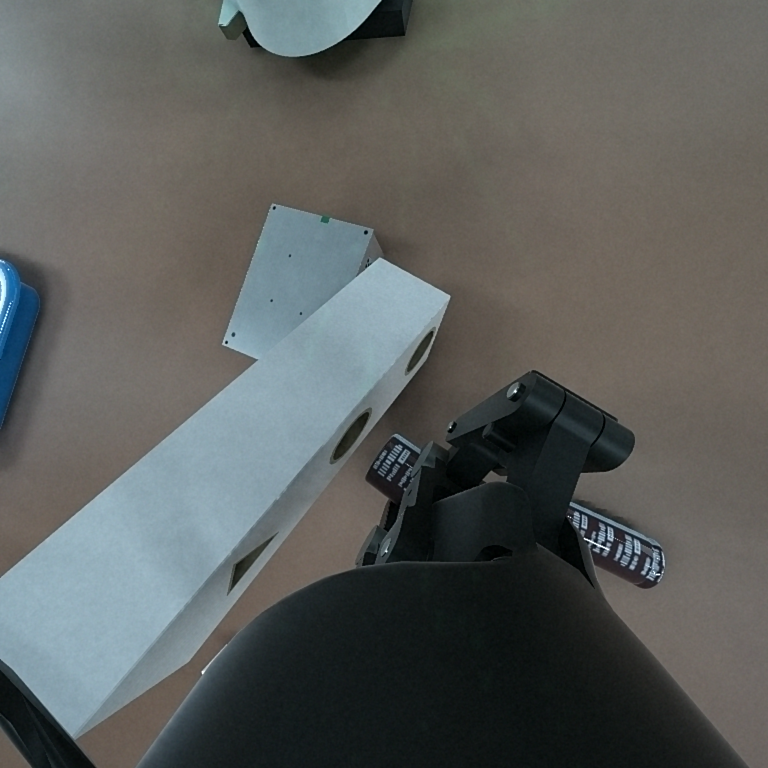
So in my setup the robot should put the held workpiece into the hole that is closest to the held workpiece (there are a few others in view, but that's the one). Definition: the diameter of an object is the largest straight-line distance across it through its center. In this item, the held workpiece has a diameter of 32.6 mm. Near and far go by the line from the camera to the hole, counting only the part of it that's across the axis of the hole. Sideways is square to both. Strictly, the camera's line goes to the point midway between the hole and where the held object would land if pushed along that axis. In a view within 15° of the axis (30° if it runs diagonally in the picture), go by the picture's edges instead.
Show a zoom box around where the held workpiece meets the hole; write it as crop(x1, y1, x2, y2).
crop(310, 380, 440, 510)
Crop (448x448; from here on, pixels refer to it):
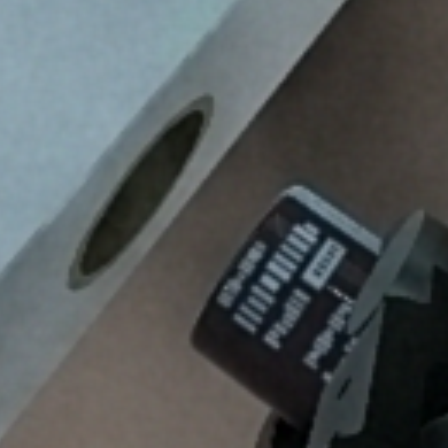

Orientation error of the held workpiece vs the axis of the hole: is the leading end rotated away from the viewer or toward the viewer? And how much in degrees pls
0.7° away

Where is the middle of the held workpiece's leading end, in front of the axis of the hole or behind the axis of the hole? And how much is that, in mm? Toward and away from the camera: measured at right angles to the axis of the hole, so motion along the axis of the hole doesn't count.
Unclear from this view: somewhere between 1.0 mm in front and 11.0 mm behind. A closer look or another angle would help.
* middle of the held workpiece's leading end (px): (242, 262)
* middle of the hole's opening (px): (144, 192)
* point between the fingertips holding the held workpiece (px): (386, 358)
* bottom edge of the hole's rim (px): (84, 275)
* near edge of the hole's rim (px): (126, 178)
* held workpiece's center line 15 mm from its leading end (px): (315, 314)
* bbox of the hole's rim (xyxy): [79, 109, 203, 275]
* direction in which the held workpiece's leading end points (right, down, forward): [-0.82, -0.53, 0.23]

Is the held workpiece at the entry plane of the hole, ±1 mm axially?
no
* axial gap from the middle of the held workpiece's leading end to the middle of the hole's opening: 20.2 mm
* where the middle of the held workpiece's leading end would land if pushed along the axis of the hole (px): (148, 193)
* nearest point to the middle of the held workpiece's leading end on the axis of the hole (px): (240, 262)
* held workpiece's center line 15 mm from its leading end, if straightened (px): (315, 315)
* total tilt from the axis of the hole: 0.8°
